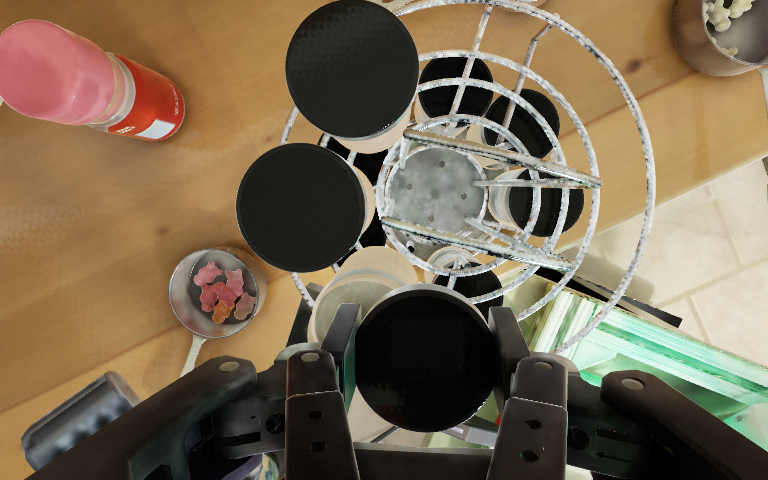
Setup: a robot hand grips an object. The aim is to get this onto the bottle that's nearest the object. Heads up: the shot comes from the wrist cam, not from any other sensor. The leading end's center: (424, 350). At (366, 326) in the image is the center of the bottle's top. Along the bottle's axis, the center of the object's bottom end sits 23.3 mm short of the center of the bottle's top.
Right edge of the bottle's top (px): (416, 328)
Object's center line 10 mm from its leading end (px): (423, 360)
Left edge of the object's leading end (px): (356, 345)
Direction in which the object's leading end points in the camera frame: [0.10, -0.07, 0.99]
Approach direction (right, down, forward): [0.03, -0.11, 0.99]
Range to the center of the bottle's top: 18.6 cm
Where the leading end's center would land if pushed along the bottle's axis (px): (421, 330)
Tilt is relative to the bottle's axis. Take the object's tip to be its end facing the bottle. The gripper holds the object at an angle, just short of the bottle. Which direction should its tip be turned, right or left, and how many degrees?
Left, 4 degrees
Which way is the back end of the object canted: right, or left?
It's canted left.
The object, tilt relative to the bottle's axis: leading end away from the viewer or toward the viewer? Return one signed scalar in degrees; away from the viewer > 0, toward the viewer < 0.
2
